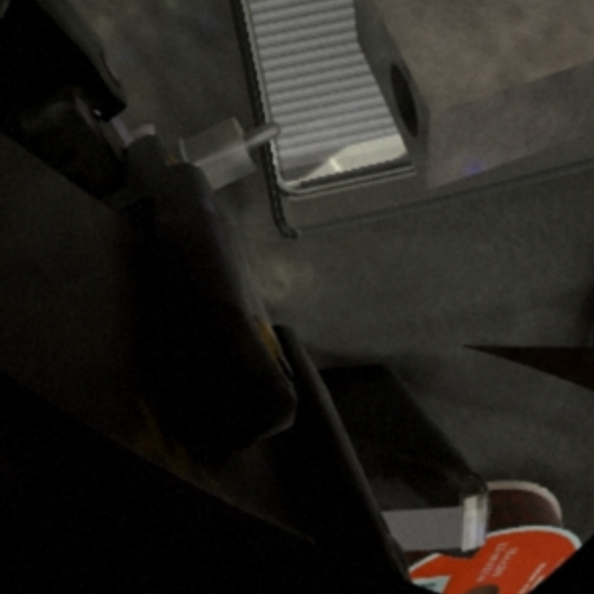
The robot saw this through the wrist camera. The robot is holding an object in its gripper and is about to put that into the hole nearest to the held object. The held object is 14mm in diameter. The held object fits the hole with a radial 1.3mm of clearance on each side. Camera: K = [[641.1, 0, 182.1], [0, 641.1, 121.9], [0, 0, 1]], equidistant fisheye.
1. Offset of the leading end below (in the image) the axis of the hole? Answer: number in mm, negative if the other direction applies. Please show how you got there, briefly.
Leading end at [280, 125], hole at [403, 100]
Gap along the axis ≈ 27.6 mm
Pushed straight in, it lands at [403, 88]
Its miss has a component of 11.6 px up in the image
Scale that way ≈ 4.67 px/mm
Offset = 11.6 / 4.67 = 2.5 mm
So: -2.5

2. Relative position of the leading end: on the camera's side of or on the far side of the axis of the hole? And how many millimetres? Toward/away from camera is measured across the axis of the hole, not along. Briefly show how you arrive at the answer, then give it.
Leading end at [280, 125], hole at [403, 100]
Gap along the axis ≈ 27.6 mm
Pushed straight in, it lands at [403, 88]
Its miss has a component of 3.1 px towards the camera
Scale that way ≈ 1.02 px/mm
Offset = 3.1 / 1.02 = 3.0 mm
So: camera's side, 3.0 mm

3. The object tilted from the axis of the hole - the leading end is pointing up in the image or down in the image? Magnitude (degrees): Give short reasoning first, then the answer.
Leading end at [280, 125]
10 mm back along its center line: [238, 146]
If it were straight, that would be at [235, 139]
The difference has a component of 7.6 px down in the image
At about 4.73 px/mm, that's 7.6 / 4.73 = 1.6 mm
Its back end leans asin(1.6 / 10) = 9° that way, so its leading end points up in the image
So: up, 9°

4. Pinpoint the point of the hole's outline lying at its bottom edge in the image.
[414, 137]

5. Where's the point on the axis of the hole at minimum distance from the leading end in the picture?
[283, 137]
